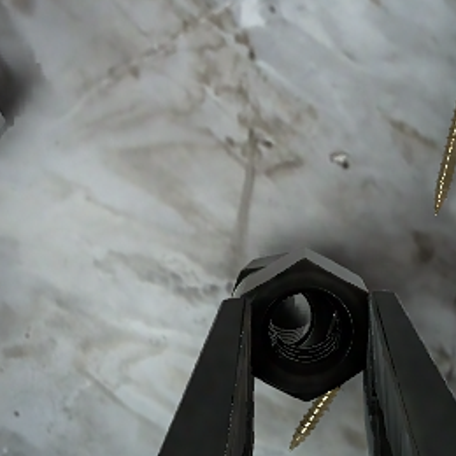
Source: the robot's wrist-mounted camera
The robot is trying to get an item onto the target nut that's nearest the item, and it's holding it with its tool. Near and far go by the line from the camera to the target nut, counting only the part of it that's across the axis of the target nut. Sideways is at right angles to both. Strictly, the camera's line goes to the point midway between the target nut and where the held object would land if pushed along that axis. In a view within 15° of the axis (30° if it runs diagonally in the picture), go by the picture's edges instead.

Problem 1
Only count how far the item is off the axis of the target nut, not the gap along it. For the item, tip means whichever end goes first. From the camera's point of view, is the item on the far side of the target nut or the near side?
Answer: The near side
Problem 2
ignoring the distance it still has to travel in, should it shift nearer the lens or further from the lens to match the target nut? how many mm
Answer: further from the lens, 7.2 mm
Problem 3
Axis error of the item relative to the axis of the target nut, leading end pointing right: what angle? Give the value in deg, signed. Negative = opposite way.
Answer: -9.1
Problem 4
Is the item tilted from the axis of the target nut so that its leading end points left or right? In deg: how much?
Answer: 9.1 degrees left
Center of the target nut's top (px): x=277, y=317
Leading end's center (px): x=303, y=310
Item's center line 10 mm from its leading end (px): x=305, y=329
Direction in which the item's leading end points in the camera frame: [-0.02, -0.08, 1.00]
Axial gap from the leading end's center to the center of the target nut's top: 9.8 mm
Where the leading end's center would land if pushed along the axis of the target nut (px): x=310, y=295
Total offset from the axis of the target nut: 8.0 mm
